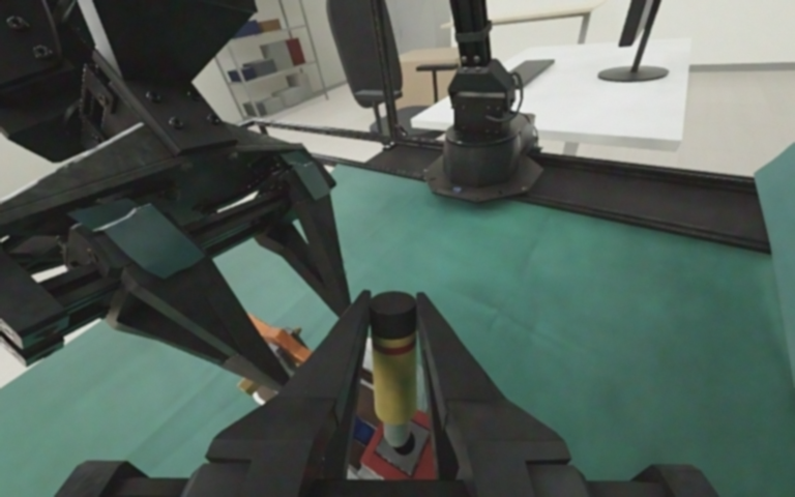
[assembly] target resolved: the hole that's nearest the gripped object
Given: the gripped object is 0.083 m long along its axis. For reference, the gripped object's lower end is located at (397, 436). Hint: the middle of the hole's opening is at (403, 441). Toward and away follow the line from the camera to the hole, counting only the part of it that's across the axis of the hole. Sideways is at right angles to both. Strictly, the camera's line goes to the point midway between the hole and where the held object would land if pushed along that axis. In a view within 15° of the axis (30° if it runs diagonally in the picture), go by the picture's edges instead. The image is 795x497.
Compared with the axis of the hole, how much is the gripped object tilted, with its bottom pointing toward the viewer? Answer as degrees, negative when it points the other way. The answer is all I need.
18

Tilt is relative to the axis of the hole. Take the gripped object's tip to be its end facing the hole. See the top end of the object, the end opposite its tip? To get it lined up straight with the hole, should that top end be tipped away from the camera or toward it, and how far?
Toward the camera, 18 degrees.

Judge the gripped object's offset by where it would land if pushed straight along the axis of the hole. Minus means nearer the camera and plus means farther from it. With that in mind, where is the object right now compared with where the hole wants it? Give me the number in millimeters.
-6.5 mm

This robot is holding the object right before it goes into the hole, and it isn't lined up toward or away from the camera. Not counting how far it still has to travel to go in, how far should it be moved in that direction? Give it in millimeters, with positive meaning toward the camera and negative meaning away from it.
-6.5 mm

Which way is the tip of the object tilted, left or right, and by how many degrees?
Left, 15 degrees

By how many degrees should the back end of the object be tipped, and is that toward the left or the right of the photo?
15°, toward the left.

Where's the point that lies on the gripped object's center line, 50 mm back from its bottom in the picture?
(394, 361)

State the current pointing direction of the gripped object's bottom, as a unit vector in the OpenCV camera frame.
[0.02, 0.95, 0.31]

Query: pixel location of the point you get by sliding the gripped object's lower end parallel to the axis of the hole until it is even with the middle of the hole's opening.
(404, 454)
